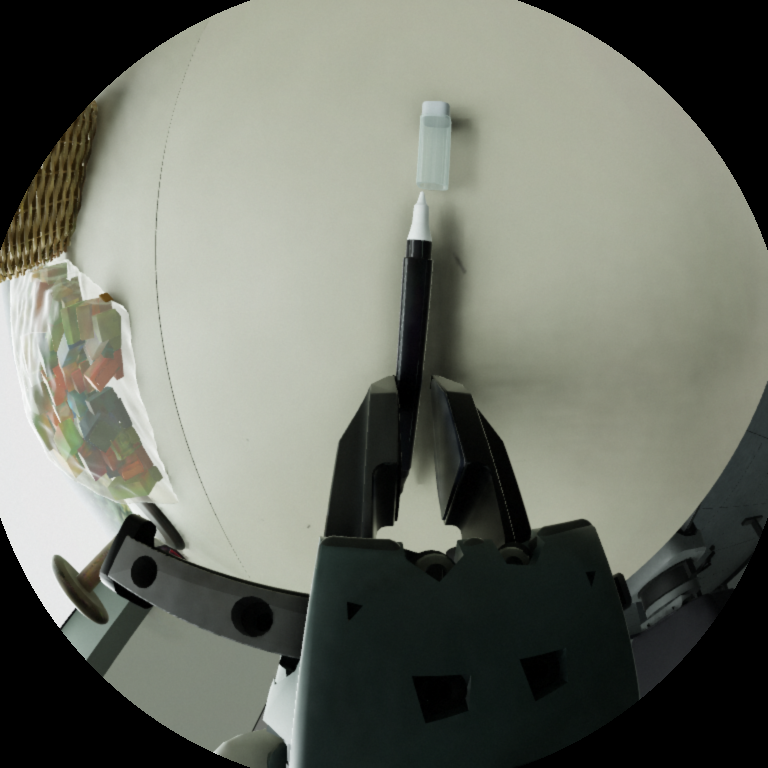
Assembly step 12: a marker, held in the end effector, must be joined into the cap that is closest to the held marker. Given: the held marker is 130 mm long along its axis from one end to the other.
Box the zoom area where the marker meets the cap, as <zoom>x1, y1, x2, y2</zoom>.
<zoom>350, 150, 490, 290</zoom>
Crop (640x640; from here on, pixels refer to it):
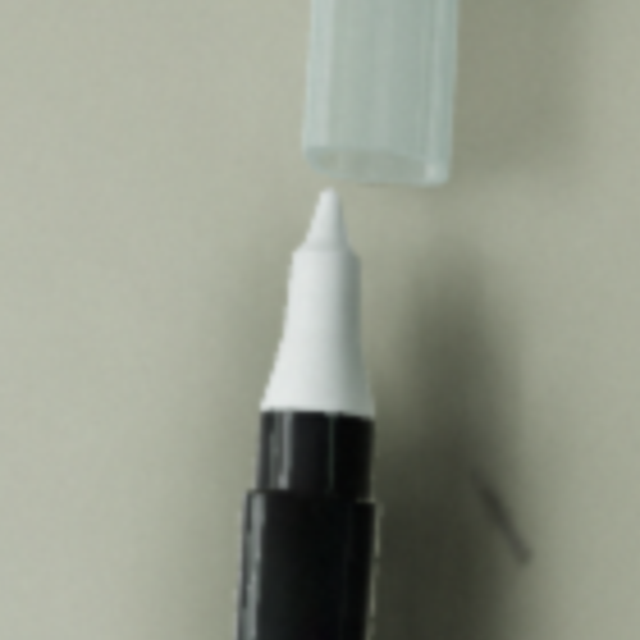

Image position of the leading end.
(330, 188)

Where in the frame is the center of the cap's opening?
(377, 166)

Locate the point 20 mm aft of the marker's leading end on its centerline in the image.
(316, 450)

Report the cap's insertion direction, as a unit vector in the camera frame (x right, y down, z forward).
[0.06, -0.90, -0.44]

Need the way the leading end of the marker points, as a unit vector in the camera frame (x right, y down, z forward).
[0.05, -0.91, -0.42]

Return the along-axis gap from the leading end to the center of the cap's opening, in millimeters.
2.7 mm

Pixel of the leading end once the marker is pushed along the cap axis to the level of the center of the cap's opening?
(332, 154)

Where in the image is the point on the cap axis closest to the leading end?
(374, 199)
